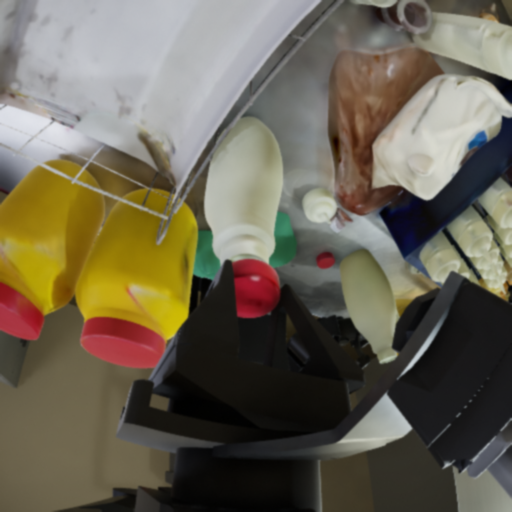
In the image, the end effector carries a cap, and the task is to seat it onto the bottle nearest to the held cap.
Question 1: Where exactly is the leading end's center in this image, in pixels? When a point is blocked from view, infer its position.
(248, 283)

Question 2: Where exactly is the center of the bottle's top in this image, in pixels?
(244, 270)

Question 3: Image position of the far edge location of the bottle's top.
(245, 284)

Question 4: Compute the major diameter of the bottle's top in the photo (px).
49 px

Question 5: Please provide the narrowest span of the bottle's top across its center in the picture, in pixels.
31 px

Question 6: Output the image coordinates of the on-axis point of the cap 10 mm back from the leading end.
(249, 293)

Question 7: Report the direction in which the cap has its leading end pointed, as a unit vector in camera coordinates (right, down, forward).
[-0.03, -0.58, 0.81]

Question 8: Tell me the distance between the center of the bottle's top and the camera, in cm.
17.9 cm

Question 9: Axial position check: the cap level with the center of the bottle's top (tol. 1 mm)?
no

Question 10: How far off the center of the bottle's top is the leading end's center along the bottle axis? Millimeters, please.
13.7 mm

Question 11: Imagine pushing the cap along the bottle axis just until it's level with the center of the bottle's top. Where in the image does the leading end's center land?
(247, 266)

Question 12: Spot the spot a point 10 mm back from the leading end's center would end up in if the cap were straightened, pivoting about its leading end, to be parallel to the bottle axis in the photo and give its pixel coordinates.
(249, 296)

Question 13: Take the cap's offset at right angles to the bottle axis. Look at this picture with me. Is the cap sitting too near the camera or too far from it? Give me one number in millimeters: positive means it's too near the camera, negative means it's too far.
+4.2 mm

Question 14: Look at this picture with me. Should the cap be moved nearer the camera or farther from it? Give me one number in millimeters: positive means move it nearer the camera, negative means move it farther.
-4.2 mm

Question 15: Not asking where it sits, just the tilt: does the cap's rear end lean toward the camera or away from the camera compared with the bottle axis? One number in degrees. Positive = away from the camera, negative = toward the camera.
-12

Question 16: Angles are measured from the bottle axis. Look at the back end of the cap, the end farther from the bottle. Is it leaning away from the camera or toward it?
Toward it

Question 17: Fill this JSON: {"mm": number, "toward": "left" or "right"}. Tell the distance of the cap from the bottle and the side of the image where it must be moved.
{"mm": 2.2, "toward": "left"}

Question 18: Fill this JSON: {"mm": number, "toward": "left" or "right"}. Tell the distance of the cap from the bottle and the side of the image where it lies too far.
{"mm": 2.2, "toward": "right"}

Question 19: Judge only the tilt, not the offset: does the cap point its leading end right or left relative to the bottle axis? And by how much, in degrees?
right, 2°
